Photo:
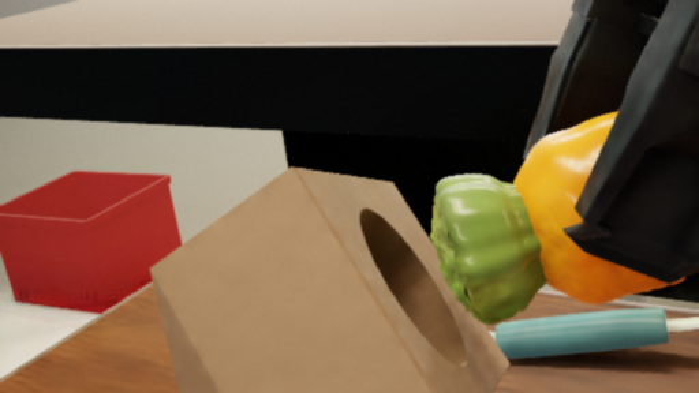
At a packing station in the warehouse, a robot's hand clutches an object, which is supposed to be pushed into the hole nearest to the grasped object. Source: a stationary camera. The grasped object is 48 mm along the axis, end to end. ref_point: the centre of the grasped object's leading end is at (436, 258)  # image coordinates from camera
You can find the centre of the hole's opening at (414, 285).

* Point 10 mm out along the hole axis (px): (454, 259)
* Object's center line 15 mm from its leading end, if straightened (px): (496, 219)
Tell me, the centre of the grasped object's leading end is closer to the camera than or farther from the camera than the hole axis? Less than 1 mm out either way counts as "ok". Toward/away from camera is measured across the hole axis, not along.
Farther
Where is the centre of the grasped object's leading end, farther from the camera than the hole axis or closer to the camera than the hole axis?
Farther
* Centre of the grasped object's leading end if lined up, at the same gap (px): (439, 269)
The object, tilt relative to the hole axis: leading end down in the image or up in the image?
Up
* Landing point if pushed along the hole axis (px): (412, 273)
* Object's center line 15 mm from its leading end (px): (505, 239)
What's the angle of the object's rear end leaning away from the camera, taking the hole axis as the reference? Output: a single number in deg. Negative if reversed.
9
